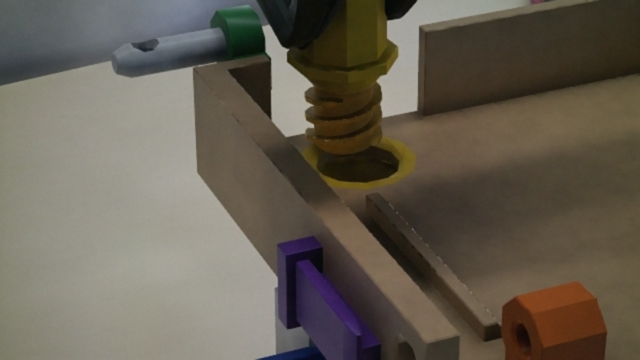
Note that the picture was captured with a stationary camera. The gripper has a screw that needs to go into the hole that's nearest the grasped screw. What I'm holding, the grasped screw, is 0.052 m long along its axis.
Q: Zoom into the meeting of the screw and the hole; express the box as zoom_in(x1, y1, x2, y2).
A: zoom_in(160, 0, 460, 300)
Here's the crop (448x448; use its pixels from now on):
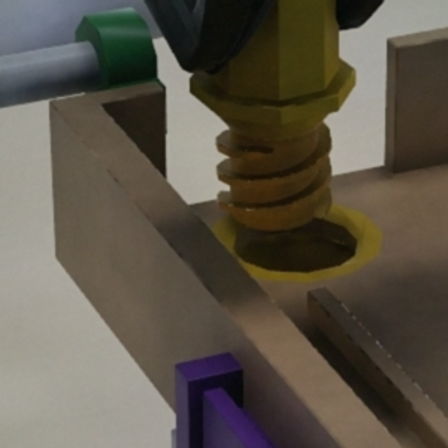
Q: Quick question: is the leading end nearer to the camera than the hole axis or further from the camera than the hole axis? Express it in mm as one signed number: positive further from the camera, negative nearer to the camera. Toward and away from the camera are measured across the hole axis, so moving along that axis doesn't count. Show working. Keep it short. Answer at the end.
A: Leading end at (274, 210), hole at (295, 239)
Gap along the axis ≈ 2.3 mm
Pushed straight in, it lands at (274, 223)
Its miss has a component of 16.1 px further from the camera
Scale that way ≈ 2.99 px/mm
Offset = 16.1 / 2.99 = 5.4 mm
So: +5.4
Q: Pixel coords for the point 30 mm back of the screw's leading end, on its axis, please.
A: (272, 38)
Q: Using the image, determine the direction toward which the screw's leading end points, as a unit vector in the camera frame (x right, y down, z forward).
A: [0.02, 0.88, 0.48]
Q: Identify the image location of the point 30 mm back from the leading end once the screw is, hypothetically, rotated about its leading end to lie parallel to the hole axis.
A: (274, 38)
